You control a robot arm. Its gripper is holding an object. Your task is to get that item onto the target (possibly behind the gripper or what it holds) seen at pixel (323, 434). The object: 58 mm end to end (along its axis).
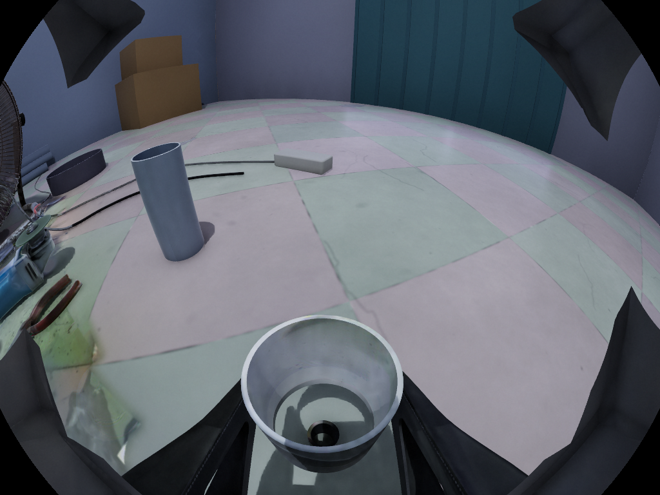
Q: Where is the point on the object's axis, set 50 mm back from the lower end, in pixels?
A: x=322, y=384
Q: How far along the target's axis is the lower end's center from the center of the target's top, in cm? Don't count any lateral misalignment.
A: Hard to tell when looking along the axis: probably 0.20 to 1.80 cm. A look from the side would settle it.
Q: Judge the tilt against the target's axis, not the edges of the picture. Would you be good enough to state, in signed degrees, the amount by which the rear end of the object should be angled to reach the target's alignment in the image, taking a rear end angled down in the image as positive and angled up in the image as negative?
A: +5.3°
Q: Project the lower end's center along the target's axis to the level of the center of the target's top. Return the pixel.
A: x=323, y=429
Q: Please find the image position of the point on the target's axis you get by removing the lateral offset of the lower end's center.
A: x=323, y=429
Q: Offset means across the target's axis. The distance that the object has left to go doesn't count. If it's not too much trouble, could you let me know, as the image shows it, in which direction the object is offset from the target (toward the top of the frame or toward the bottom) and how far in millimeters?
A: Toward the top of the frame, 2.9 mm
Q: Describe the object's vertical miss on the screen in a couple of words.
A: Too far up
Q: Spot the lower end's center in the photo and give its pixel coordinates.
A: x=323, y=424
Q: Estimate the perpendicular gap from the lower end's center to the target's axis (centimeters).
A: 0.29 cm
